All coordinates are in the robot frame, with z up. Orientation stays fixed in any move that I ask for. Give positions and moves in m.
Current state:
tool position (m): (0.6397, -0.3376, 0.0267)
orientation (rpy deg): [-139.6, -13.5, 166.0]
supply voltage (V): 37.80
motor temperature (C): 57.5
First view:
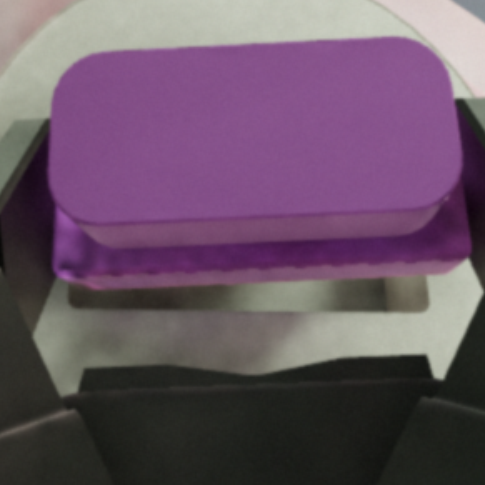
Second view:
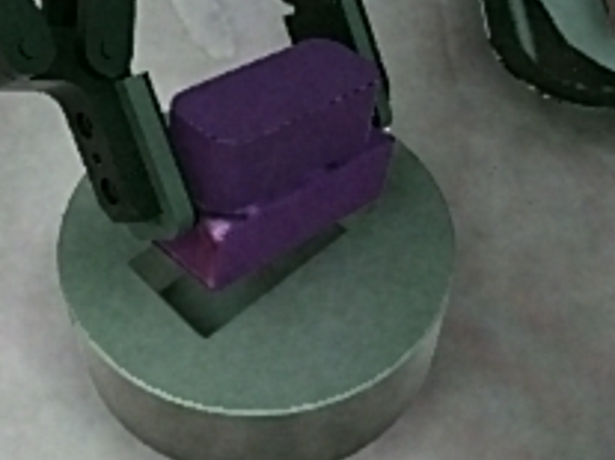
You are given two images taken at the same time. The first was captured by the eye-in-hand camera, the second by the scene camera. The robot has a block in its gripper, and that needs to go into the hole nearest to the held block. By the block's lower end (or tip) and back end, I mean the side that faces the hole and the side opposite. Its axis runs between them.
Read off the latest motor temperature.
57.5 C
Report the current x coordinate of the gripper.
0.6397 m
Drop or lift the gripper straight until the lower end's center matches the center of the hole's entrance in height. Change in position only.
(0.0000, 0.0000, -0.0116)
